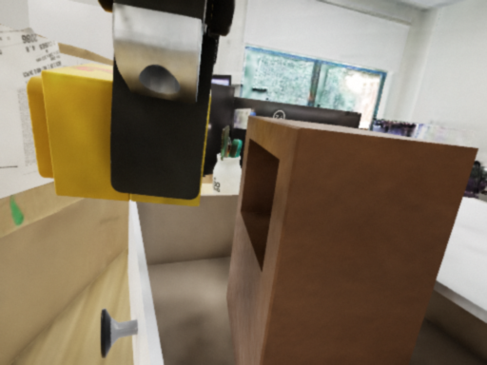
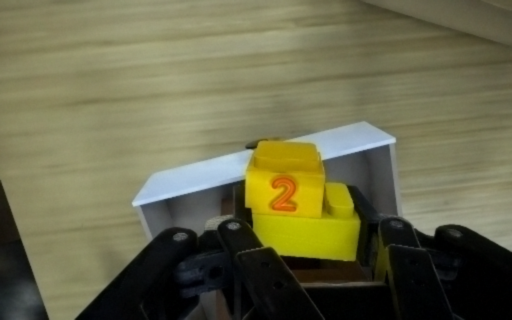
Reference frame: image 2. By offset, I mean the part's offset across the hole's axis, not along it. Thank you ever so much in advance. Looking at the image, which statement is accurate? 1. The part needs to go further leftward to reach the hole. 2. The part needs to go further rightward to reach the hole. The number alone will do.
1
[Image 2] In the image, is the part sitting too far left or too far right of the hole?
Right
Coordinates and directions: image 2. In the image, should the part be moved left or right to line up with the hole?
Left
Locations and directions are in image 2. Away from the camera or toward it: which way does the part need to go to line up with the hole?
away
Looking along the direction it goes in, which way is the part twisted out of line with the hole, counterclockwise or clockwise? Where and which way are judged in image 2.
It's twisted 10° clockwise out of line.
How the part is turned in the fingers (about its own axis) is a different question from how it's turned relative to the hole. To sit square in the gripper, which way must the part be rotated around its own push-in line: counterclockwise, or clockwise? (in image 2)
It must be rotated counterclockwise, by 9 degrees.
